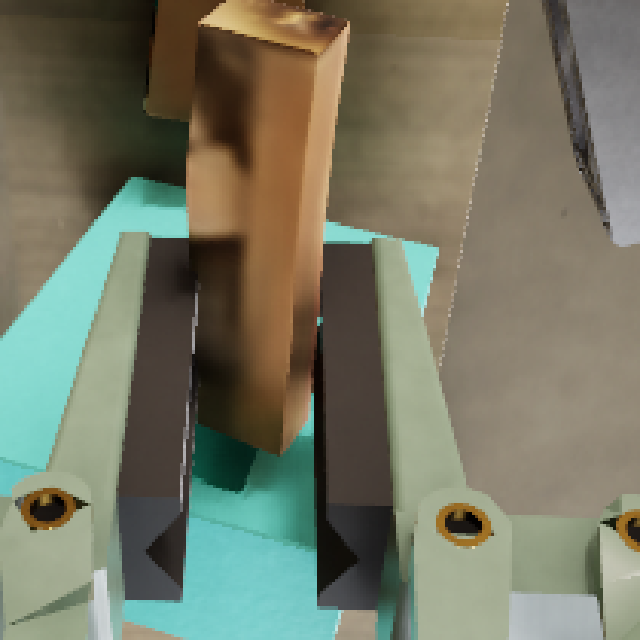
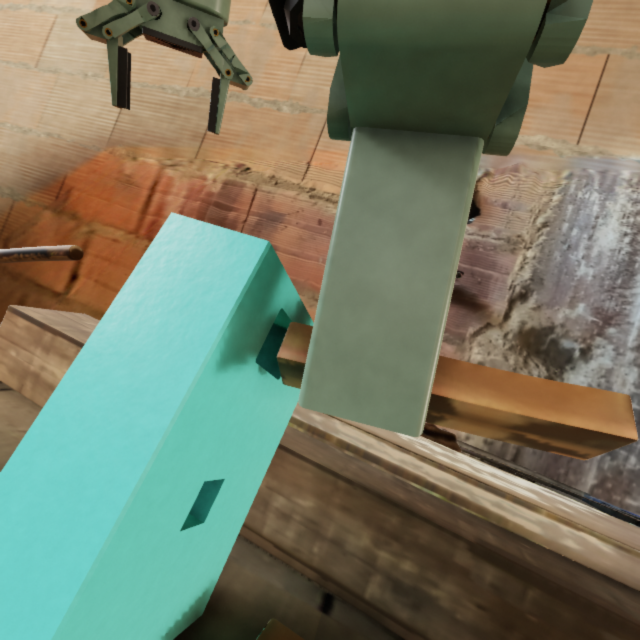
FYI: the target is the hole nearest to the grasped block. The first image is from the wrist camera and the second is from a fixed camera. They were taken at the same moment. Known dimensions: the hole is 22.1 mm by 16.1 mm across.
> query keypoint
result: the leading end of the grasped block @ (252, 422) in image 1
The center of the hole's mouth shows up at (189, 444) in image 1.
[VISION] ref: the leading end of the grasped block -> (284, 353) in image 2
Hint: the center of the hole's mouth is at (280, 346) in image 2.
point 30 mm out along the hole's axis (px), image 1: (208, 292)
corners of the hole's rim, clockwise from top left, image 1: (142, 399), (266, 433), (240, 494), (109, 457)

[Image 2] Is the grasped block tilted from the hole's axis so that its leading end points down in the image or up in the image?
down
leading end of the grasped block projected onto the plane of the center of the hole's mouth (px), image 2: (265, 345)
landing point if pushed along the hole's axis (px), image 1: (248, 449)

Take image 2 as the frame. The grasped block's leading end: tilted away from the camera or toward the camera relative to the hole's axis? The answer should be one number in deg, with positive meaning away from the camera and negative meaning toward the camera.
-5

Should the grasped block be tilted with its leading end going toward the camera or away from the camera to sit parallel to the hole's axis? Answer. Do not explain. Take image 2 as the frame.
away

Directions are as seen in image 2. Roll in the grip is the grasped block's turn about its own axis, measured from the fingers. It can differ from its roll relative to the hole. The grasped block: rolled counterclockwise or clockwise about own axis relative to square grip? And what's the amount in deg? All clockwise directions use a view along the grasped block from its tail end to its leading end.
clockwise, 28 degrees
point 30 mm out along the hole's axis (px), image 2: (380, 386)

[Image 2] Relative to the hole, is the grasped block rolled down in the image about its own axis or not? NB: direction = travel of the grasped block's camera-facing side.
no

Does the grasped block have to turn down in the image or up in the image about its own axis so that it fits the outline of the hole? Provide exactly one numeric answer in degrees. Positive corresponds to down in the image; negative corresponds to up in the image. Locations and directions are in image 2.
14

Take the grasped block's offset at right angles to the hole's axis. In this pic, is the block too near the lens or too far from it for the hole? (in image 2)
Too near

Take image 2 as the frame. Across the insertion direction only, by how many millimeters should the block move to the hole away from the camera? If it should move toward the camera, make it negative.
+9.7 mm
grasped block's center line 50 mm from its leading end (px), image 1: (262, 166)
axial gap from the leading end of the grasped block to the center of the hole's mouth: 0.58 cm
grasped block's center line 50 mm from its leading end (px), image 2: (495, 404)

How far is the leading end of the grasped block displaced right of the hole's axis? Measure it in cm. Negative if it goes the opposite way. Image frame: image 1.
0.97

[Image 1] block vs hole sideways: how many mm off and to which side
9.7 mm, right
